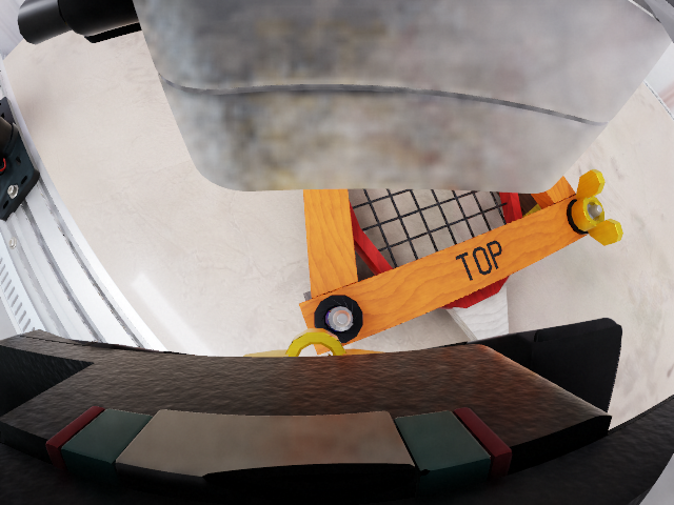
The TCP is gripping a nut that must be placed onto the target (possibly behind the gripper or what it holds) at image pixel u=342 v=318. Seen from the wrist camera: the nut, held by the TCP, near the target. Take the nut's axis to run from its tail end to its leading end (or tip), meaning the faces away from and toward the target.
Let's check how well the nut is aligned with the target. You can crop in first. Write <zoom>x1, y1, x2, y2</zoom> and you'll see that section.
<zoom>280, 280, 400, 400</zoom>
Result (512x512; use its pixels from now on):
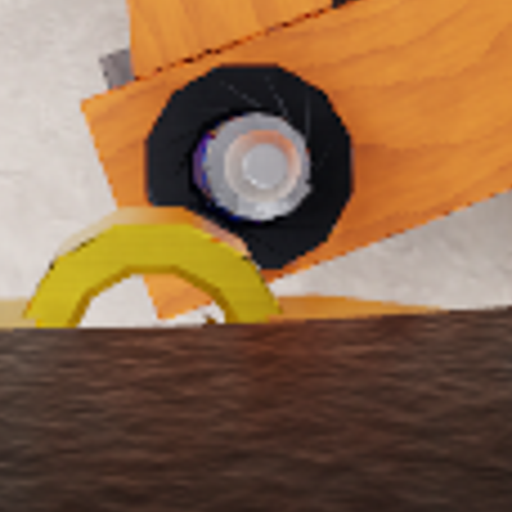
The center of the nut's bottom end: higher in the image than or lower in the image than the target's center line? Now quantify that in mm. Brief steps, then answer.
Leading end at (152, 325), target at (264, 166)
Gap along the axis ≈ 21.1 mm
Pushed straight on, it lands at (154, 303)
Its miss has a component of 138.1 px toward the bottom of the picture
Scale that way ≈ 9.29 px/mm
Offset = 138.1 / 9.29 = 14.9 mm
=> 14.9 mm lower
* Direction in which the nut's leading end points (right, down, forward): [-0.07, 0.13, 0.99]
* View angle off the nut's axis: 10°
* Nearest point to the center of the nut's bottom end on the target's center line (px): (281, 165)
